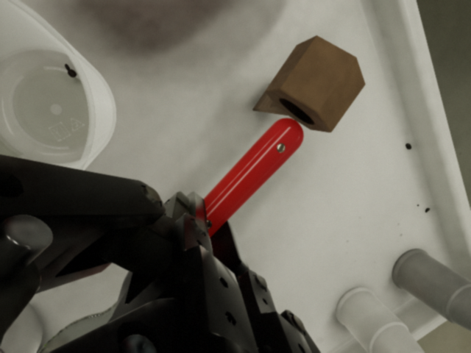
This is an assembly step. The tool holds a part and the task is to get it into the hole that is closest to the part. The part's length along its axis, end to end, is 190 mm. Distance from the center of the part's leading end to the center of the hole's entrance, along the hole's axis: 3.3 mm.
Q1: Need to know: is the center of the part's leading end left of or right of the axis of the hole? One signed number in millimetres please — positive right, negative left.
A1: 3.8

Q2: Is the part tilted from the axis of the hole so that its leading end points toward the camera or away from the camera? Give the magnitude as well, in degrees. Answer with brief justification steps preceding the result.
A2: If it were straight, the part would be seen about 77° from end-on
It's seen about 66° from end-on
Its tail end leans 77 - 66 = 11° toward the camera, so its leading end points away from the camera
=> Away, 11°

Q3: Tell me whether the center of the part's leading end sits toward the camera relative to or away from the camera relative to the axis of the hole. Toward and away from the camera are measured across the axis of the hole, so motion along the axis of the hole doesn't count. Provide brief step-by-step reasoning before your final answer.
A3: Leading end at (297, 123), hole at (296, 111)
Gap along the axis ≈ 3.3 mm
Pushed straight in, it lands at (301, 118)
Its miss has a component of 2.6 px away from the camera
Scale that way ≈ 0.53 px/mm
Offset = 2.6 / 0.53 = 4.9 mm
=> Away

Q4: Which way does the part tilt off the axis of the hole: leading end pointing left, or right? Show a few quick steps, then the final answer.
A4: Leading end at (297, 123)
50 mm back along its center line: (227, 196)
If it were straight, that would be at (240, 205)
The difference has a component of 15.3 px left
At about 2.04 px/mm, that's 15.3 / 2.04 = 7.5 mm
Its tail end leans asin(7.5 / 50) = 9° that way, so its leading end points right
=> Right
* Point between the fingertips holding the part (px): (197, 224)
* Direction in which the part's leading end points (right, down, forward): [0.69, -0.71, 0.12]
